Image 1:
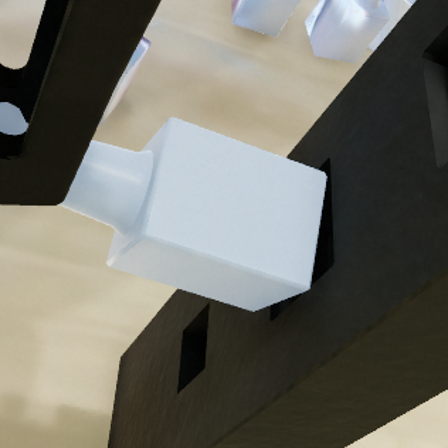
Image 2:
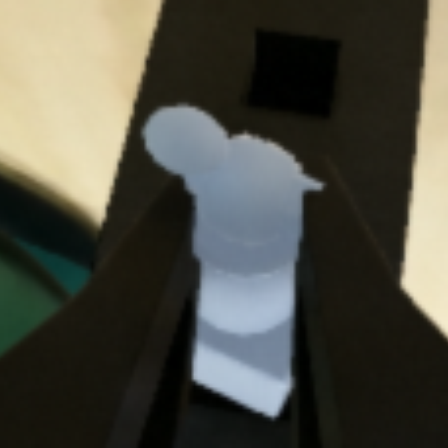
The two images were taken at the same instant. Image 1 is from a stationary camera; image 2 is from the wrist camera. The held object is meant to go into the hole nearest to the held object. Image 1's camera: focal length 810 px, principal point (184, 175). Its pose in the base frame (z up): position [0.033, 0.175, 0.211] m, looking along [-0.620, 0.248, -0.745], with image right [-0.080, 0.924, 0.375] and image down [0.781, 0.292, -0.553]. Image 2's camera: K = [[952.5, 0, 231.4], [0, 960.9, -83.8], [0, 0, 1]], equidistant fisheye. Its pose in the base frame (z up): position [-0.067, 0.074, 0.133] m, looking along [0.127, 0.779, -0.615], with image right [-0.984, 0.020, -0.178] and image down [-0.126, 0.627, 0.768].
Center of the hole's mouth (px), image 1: (299, 240)
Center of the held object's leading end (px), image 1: (290, 245)
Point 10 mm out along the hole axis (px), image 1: (254, 226)
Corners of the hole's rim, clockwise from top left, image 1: (330, 155), (334, 264), (269, 323), (271, 220)
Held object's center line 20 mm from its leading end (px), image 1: (199, 214)
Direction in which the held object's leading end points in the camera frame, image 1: [0.92, 0.32, 0.24]
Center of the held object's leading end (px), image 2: (242, 329)
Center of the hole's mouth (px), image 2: (241, 342)
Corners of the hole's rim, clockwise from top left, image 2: (185, 263), (324, 286), (301, 422), (156, 397)
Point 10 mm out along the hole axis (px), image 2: (241, 328)
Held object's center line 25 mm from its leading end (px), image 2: (244, 291)
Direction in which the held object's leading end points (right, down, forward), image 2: [0.00, 0.61, 0.79]
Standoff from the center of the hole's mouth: 0.9 mm
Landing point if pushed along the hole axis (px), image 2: (242, 330)
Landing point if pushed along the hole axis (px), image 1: (294, 246)
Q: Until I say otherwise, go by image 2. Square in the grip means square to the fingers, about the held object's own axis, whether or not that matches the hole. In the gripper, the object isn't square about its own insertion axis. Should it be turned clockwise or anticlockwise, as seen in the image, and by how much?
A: anticlockwise, 23°
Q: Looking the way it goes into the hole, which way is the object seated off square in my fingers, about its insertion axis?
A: Clockwise
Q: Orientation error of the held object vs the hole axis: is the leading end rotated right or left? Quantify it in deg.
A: 1° left
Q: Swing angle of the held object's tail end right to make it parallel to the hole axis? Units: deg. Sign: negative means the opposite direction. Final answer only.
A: -1
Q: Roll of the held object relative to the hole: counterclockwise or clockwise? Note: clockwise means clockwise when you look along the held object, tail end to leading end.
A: Clockwise
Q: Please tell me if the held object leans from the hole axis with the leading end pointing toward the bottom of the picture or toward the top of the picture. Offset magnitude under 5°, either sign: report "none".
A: none
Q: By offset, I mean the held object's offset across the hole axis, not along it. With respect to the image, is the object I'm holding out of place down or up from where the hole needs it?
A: up
